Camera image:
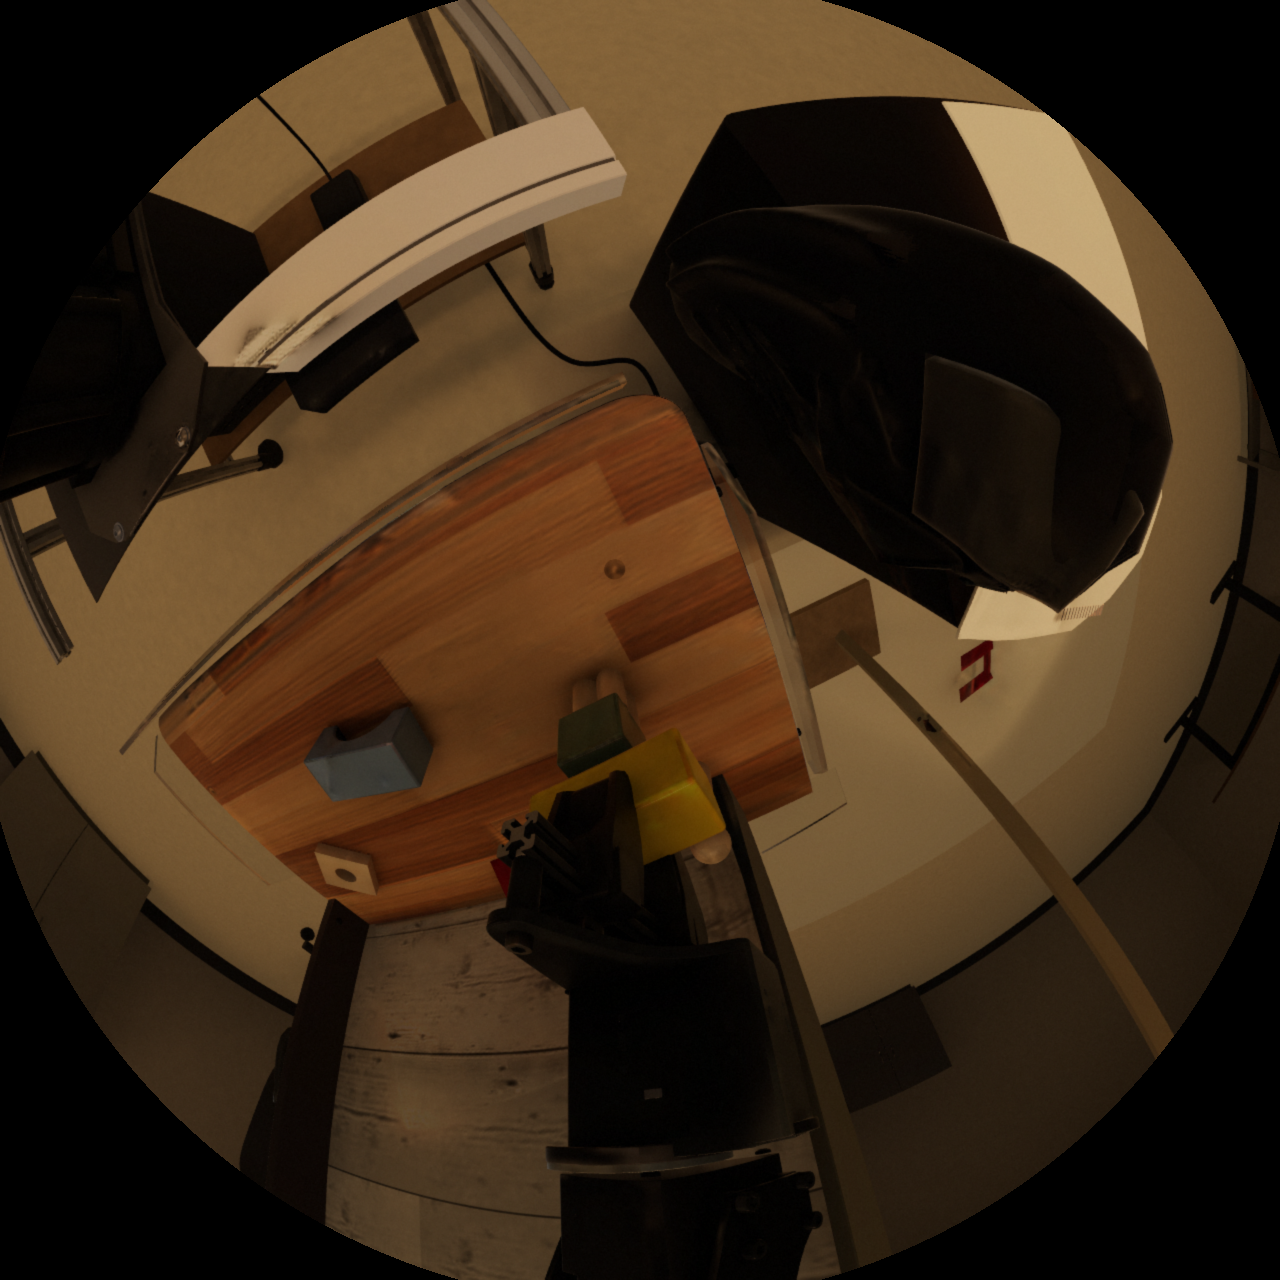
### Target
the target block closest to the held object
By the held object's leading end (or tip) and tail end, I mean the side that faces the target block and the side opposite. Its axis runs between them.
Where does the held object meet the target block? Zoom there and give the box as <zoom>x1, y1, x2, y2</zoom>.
<zoom>450, 630, 760, 940</zoom>
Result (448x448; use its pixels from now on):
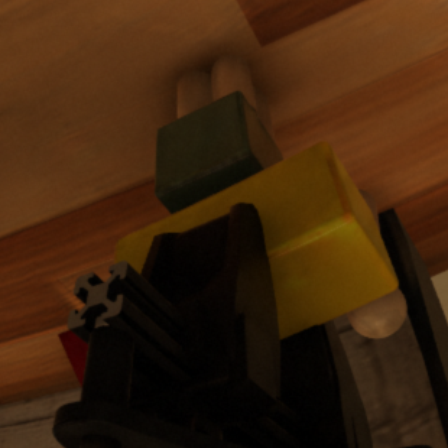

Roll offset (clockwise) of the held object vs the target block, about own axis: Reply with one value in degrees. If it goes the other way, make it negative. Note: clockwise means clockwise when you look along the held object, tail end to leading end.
-2

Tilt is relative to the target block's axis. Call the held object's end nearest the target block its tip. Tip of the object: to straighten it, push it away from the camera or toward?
Toward

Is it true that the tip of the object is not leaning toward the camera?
Yes

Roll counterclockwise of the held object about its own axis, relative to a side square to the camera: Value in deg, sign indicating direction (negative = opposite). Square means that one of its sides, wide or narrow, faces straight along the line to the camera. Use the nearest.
+23

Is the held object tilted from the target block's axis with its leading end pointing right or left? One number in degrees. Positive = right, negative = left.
-1
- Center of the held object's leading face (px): (243, 227)
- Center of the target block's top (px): (227, 208)
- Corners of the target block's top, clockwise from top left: (151, 194), (250, 150), (299, 221), (207, 259)
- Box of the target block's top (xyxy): [151, 150, 299, 259]
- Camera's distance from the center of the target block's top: 17.6 cm
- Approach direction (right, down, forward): [-0.13, -0.45, 0.88]
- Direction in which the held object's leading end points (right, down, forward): [-0.13, -0.41, 0.90]

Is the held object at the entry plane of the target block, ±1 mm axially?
No
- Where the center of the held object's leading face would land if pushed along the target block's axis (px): (240, 207)
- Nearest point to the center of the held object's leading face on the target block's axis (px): (229, 229)
